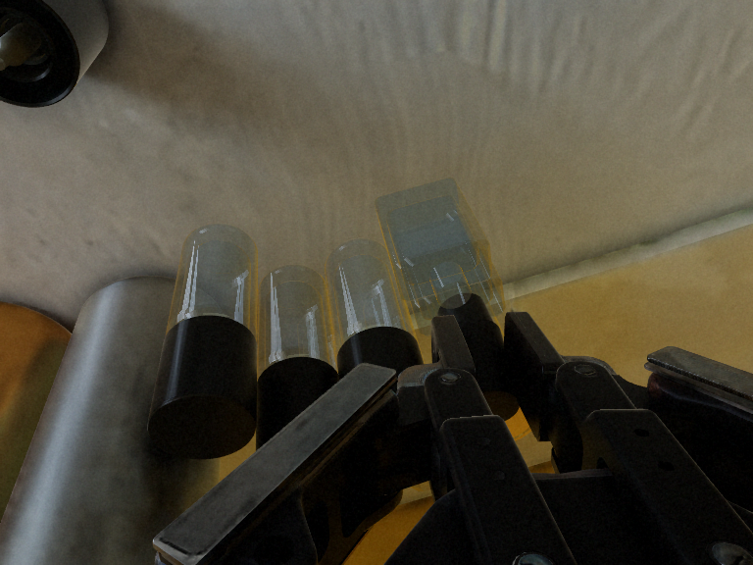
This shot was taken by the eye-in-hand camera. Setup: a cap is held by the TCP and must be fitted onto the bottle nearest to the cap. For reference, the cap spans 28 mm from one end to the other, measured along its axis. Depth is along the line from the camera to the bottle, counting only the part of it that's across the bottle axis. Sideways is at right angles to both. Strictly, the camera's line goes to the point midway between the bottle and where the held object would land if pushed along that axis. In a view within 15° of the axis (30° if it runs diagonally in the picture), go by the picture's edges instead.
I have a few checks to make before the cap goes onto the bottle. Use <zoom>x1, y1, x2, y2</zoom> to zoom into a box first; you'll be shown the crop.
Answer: <zoom>380, 270, 550, 440</zoom>
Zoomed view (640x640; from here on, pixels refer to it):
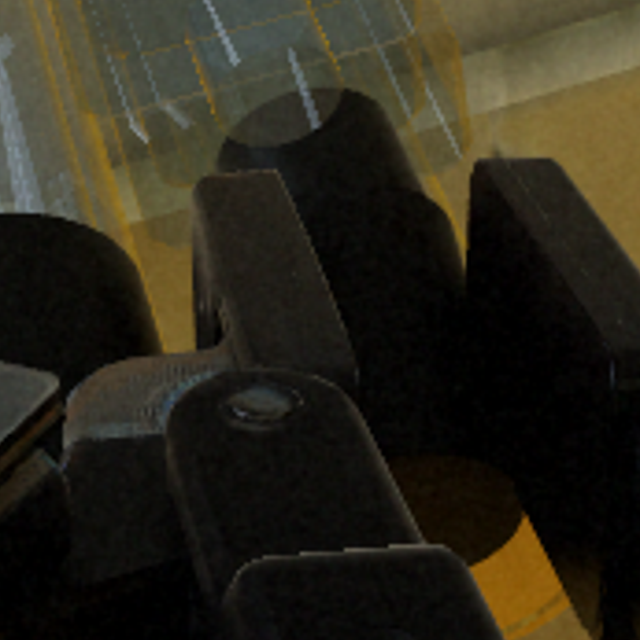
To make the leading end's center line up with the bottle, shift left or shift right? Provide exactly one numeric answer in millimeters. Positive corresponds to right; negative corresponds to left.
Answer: -0.2
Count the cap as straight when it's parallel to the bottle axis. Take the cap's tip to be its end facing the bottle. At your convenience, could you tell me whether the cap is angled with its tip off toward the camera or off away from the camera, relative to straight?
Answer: Toward
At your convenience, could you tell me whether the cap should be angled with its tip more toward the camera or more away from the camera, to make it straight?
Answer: Away
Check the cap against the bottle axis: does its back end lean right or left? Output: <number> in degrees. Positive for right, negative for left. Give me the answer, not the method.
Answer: -7.6
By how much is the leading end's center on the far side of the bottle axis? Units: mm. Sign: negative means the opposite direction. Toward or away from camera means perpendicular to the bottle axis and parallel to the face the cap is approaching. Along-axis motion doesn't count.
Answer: 3.0
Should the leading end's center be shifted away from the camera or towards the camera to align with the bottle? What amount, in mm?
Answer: towards, 3.0 mm
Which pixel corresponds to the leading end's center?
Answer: [344, 255]
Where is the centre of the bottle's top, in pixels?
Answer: [277, 96]
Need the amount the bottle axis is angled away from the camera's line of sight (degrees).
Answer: 44.0 degrees
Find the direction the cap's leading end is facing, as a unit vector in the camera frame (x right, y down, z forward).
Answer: [-0.05, -0.70, 0.72]
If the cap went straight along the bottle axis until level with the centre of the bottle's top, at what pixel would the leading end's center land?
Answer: [288, 117]
